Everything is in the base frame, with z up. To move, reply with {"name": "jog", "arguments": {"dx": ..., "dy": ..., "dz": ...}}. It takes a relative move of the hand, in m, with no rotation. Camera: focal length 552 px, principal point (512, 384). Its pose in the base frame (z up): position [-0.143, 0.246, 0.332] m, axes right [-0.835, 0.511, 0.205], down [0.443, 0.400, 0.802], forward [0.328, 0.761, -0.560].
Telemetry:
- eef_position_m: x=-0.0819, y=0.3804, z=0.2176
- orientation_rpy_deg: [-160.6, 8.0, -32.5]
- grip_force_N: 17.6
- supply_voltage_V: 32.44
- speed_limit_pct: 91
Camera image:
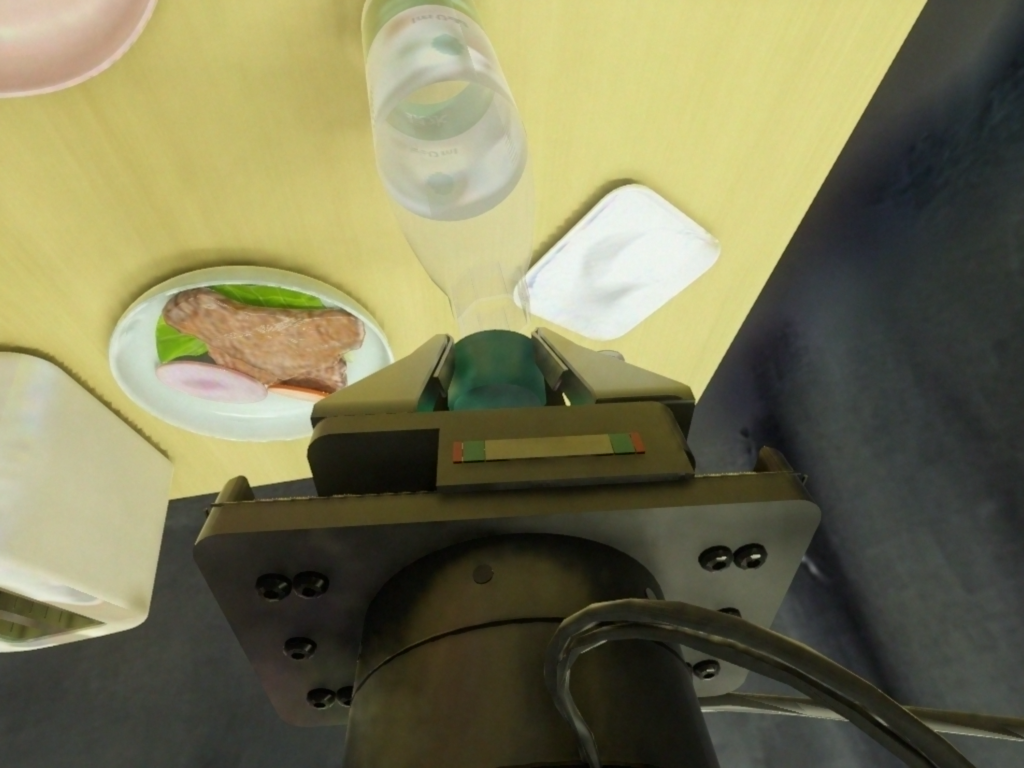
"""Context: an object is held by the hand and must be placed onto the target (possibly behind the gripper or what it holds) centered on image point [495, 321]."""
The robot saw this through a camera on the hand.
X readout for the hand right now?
-0.0819 m
